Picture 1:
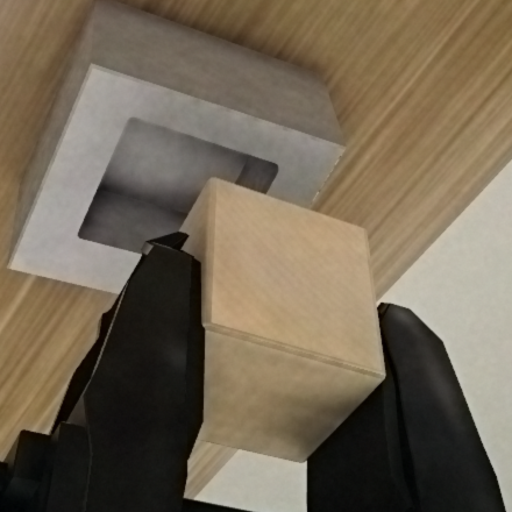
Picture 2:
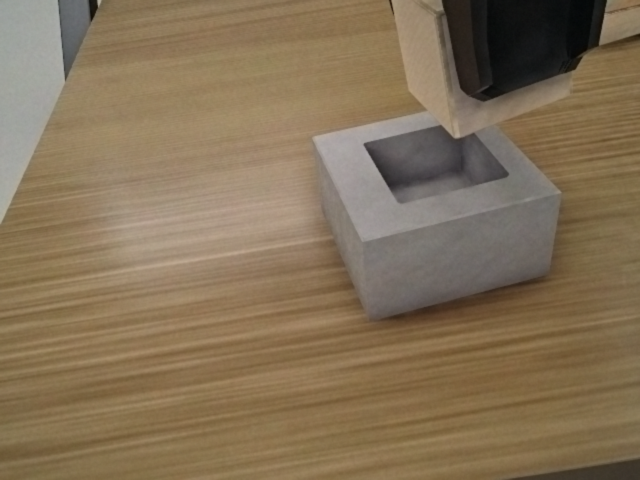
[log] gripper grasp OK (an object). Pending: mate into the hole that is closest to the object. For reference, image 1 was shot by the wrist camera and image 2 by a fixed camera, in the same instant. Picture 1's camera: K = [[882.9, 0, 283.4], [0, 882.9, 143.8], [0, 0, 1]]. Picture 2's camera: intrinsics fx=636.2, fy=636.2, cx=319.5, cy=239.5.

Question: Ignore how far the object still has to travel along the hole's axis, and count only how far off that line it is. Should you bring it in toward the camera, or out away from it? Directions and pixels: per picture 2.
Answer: Out away from it

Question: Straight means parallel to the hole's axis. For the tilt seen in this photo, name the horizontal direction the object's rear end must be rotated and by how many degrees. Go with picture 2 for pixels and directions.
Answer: Right, 9°

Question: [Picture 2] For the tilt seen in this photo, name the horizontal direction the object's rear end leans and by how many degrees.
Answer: Left, 9°

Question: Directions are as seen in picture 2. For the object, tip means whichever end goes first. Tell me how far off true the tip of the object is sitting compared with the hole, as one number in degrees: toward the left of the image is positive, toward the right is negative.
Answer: -9°

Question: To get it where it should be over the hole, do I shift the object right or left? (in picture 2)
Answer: left

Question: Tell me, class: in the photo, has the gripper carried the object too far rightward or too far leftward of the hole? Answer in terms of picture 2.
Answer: It has carried it too far rightward.
